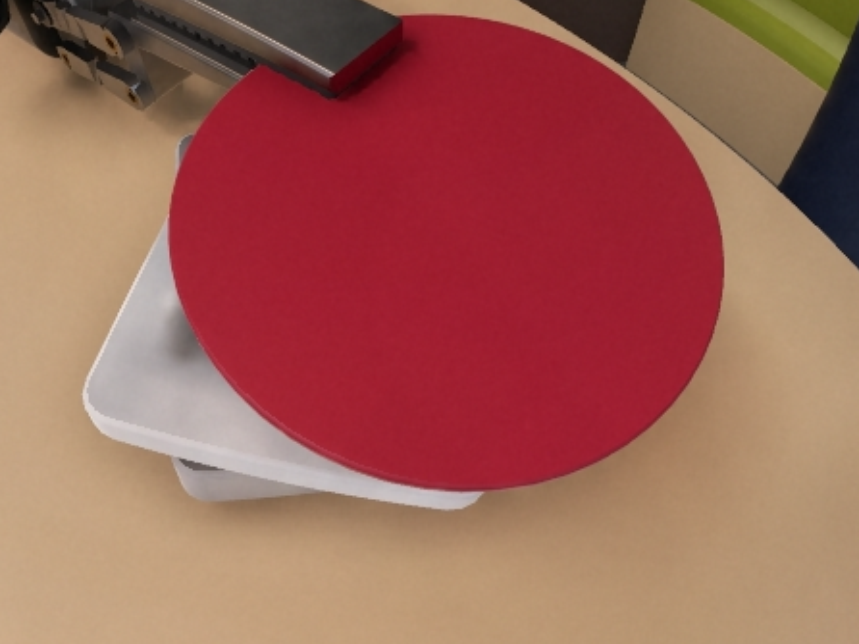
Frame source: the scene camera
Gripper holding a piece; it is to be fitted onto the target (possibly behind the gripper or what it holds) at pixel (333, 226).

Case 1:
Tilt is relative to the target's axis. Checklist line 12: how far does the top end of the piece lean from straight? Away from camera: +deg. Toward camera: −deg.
-11°
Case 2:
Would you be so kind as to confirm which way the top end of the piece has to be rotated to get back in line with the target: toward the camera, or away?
Away
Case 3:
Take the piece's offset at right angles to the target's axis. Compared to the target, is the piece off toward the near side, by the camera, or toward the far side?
Toward the near side, 2.6 mm.
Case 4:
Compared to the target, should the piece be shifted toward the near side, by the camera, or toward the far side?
Toward the far side, 2.6 mm.
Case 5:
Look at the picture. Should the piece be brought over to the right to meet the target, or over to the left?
left
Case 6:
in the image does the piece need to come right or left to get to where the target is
left
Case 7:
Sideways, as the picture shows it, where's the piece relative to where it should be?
Too far right
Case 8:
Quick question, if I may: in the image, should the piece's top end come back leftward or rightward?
It should come back 4° rightward.
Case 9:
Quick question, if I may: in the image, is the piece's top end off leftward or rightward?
It is off 4° leftward.
